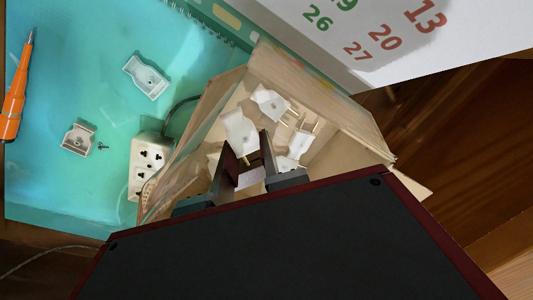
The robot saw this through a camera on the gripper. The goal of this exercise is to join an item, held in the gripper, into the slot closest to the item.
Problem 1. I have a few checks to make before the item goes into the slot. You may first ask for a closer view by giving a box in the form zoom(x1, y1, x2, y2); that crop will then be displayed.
zoom(200, 80, 300, 180)
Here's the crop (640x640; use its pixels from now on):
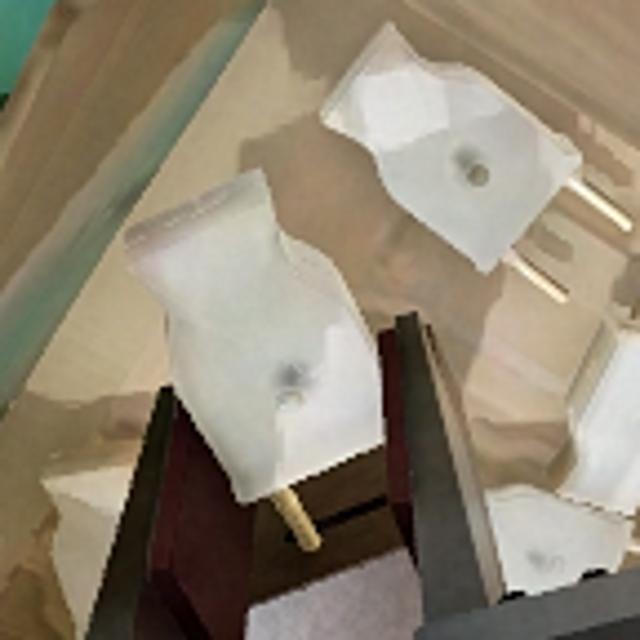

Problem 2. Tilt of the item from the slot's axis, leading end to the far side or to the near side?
Far side

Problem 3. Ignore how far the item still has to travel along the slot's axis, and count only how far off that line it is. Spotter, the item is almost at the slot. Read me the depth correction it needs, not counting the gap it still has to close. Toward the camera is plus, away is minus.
-6.9 mm

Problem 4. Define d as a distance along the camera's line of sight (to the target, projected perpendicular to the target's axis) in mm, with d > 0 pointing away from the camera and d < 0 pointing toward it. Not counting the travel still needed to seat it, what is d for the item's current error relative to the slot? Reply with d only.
-6.9

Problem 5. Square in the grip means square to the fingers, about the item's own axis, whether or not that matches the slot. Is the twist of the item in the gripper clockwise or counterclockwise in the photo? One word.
counterclockwise

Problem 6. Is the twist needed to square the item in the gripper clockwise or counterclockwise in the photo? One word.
clockwise

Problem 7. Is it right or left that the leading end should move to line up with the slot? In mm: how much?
Left, 2.3 mm

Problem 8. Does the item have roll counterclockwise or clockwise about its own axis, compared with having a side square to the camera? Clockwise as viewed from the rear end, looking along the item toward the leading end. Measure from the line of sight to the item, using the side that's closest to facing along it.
Clockwise

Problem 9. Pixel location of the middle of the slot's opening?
(347, 514)

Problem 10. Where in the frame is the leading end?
(367, 520)

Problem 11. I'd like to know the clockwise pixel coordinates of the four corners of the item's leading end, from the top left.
(302, 542), (428, 486), (432, 498), (305, 555)

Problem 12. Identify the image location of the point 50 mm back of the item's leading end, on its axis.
(225, 277)

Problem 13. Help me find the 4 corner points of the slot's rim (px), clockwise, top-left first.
(284, 533), (411, 483), (412, 495), (284, 545)

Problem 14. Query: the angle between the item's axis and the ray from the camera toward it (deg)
50 degrees

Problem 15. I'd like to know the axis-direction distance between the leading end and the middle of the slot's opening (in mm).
1.3 mm

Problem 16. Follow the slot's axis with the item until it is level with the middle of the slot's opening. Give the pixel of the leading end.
(370, 527)
